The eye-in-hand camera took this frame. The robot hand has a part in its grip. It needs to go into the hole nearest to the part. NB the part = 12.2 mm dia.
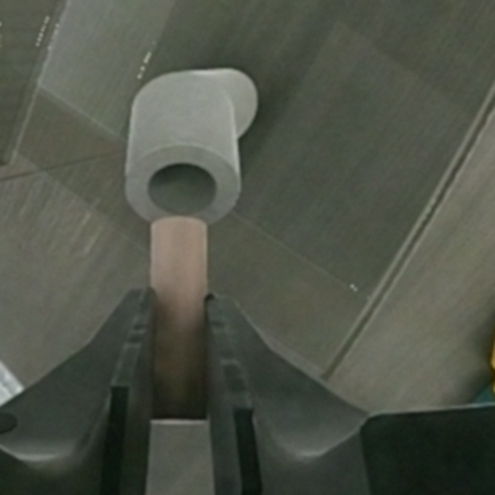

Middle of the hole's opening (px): (182, 189)
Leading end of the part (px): (179, 226)
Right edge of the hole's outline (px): (217, 189)
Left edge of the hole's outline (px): (147, 189)
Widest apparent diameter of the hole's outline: 70 px
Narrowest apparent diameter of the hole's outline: 52 px
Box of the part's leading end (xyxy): [152, 216, 206, 234]
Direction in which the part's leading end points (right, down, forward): [0.00, -0.91, 0.42]
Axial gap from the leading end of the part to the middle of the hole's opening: 13 mm
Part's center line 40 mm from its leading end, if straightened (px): (177, 375)
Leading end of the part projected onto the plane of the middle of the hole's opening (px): (179, 187)

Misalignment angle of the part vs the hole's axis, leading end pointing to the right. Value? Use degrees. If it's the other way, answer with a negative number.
0

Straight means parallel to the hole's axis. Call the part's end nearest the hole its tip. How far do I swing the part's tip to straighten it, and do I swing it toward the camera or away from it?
25°, away from the camera

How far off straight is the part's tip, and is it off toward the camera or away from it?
25°, toward the camera

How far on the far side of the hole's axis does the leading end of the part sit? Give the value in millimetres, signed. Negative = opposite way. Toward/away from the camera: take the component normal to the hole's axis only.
-1
